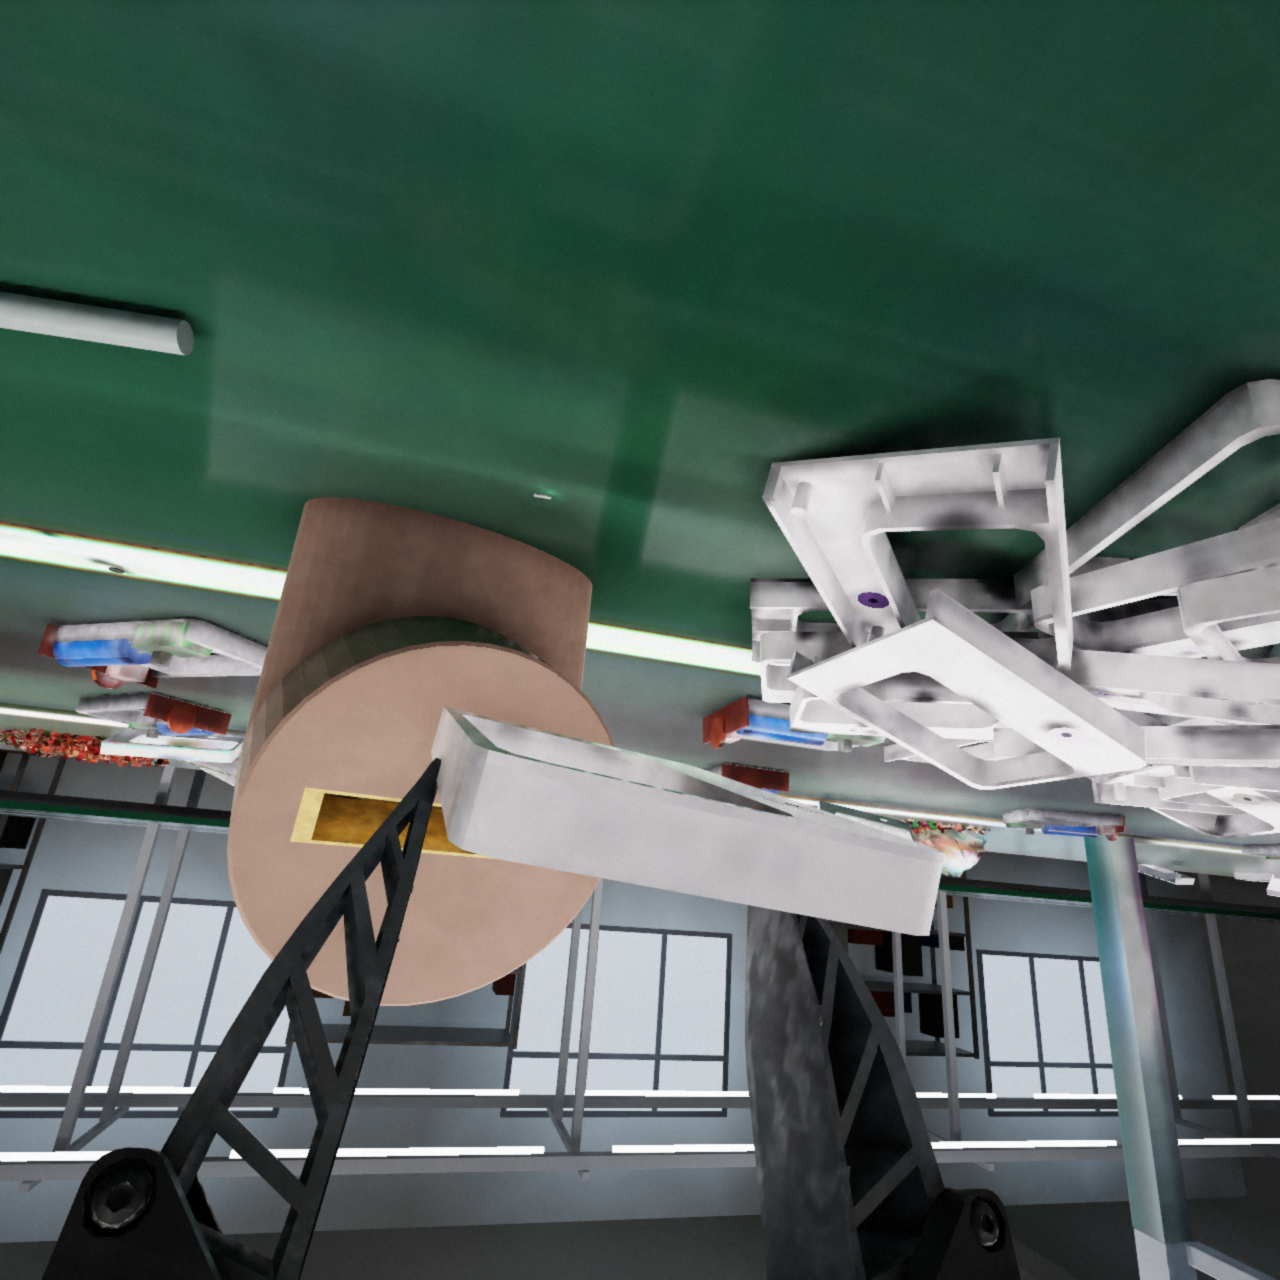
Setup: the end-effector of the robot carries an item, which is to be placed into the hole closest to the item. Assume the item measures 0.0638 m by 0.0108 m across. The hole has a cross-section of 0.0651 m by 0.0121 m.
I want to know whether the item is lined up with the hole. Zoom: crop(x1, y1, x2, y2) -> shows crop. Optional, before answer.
crop(180, 380, 970, 1170)
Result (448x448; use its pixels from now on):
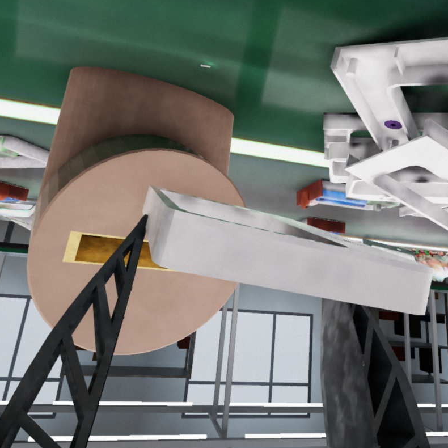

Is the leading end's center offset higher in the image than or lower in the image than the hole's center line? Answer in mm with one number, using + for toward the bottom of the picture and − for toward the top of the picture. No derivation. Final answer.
-23.6

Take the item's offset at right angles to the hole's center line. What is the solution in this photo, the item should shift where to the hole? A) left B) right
A

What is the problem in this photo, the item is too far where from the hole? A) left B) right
B

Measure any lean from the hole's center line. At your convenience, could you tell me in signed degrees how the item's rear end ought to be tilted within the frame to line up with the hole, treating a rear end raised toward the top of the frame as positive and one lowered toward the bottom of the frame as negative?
-14.2°

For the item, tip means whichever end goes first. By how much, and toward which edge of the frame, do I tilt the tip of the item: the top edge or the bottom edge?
14.2° toward the top edge

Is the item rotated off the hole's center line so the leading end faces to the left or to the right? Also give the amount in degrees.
Right, 8.2°

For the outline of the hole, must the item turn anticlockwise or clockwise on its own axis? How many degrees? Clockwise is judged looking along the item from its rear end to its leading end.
Anticlockwise, 1.2°

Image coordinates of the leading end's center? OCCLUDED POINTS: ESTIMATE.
[220, 214]

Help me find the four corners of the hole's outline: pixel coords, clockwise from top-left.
[81, 234], [218, 250], [211, 272], [74, 260]

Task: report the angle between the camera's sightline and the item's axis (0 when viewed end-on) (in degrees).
13.6°

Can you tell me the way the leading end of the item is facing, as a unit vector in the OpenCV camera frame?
[-0.30, 0.04, 0.95]

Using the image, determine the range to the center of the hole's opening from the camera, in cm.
20.2 cm

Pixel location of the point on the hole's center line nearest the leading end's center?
[164, 278]

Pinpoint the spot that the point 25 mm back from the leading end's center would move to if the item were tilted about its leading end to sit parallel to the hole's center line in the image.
[243, 237]

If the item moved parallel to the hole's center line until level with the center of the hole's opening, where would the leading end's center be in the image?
[203, 198]
